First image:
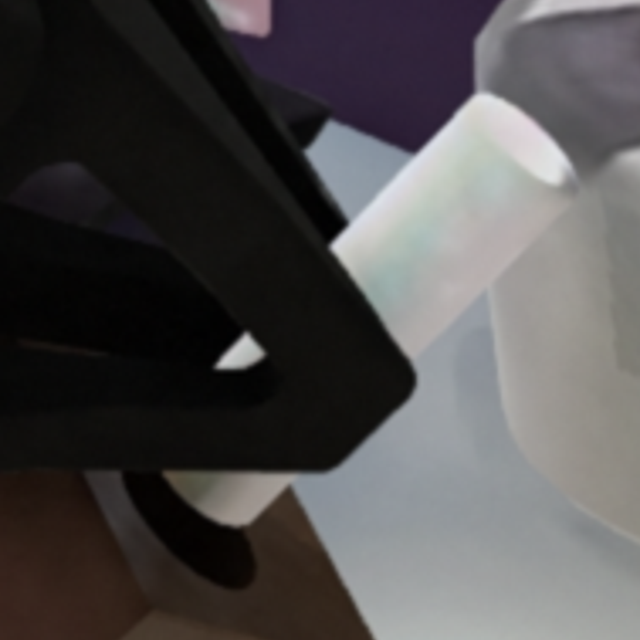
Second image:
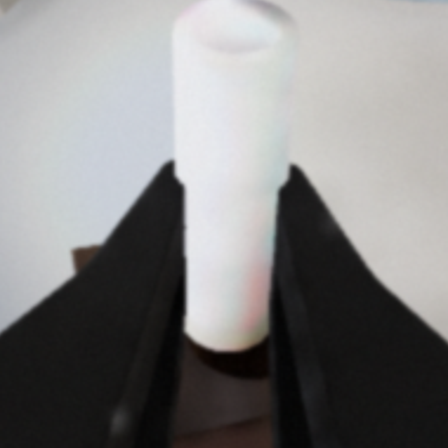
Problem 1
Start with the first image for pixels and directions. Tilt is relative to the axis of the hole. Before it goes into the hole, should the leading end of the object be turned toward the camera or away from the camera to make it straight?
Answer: toward
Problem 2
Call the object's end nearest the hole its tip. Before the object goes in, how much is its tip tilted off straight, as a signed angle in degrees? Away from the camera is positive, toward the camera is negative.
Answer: +4°
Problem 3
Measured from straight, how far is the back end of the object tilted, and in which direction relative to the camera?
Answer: 4°, toward the camera
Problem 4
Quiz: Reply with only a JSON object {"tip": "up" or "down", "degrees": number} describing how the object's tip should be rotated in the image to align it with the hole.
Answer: {"tip": "up", "degrees": 3}
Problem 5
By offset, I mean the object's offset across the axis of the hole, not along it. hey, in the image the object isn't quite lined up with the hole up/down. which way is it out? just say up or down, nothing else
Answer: up
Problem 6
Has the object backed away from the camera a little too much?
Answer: Yes
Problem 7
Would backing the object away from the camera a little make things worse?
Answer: Yes
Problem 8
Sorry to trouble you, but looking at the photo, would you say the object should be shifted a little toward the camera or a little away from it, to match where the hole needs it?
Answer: toward
